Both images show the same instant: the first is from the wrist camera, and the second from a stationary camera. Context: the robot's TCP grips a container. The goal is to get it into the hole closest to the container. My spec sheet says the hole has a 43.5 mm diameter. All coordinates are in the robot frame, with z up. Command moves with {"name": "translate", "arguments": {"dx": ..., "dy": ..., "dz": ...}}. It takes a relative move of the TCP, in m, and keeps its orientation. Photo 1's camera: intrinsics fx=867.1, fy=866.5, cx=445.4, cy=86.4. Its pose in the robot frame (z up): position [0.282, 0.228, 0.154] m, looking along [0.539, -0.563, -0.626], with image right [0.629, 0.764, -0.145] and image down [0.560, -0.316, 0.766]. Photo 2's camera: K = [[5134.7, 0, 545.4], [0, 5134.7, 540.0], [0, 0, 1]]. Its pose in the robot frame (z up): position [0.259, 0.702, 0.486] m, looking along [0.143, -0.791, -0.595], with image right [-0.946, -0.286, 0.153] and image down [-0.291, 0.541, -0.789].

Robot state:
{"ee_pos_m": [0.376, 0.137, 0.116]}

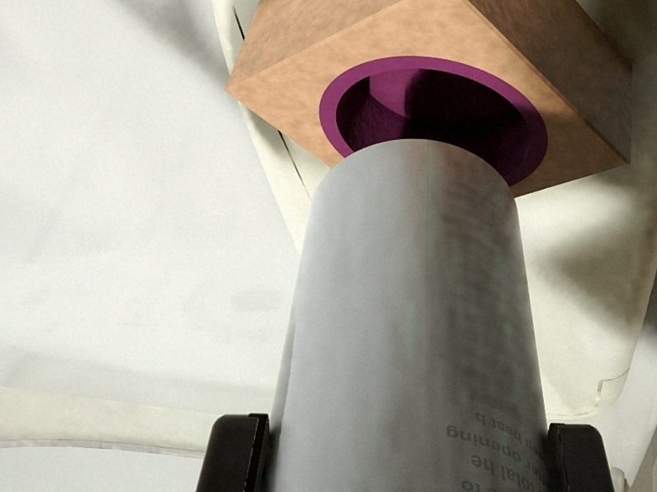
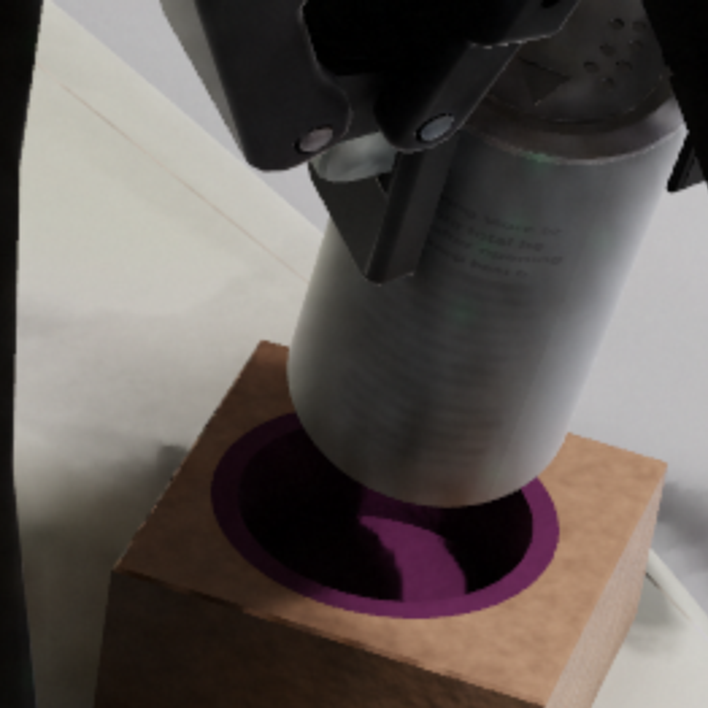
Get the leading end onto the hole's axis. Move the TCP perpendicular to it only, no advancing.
{"name": "translate", "arguments": {"dx": 0.004, "dy": -0.004, "dz": 0.000}}
